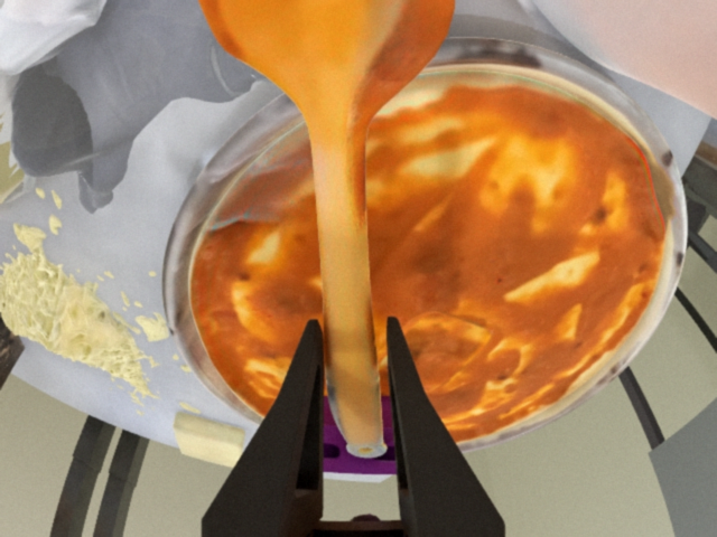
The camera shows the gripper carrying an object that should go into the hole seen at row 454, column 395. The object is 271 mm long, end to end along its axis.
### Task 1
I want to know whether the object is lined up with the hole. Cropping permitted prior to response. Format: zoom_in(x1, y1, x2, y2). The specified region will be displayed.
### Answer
zoom_in(300, 357, 480, 537)
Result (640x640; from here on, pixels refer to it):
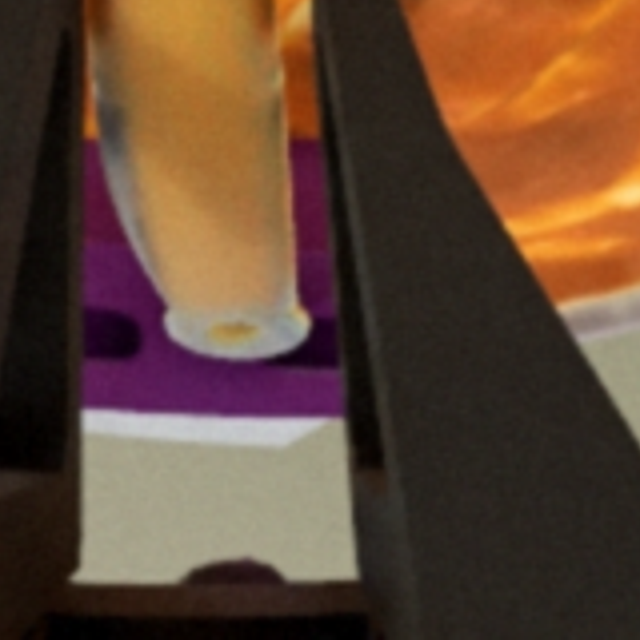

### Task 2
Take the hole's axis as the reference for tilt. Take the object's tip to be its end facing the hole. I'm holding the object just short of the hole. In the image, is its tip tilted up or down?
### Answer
Down

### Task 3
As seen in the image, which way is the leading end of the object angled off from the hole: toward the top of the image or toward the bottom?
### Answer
bottom

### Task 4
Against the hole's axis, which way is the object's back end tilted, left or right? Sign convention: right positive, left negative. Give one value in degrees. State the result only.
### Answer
-6
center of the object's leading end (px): [241, 351]
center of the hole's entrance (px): [338, 345]
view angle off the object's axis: 24 degrees
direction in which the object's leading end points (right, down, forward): [0.09, 0.84, 0.54]

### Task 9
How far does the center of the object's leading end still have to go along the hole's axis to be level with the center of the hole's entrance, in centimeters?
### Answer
Can't tell exactly when looking along the axis: about 0.00 to 1.90 cm. A side view would help.
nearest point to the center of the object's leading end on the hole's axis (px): [341, 346]
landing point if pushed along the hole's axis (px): [240, 350]
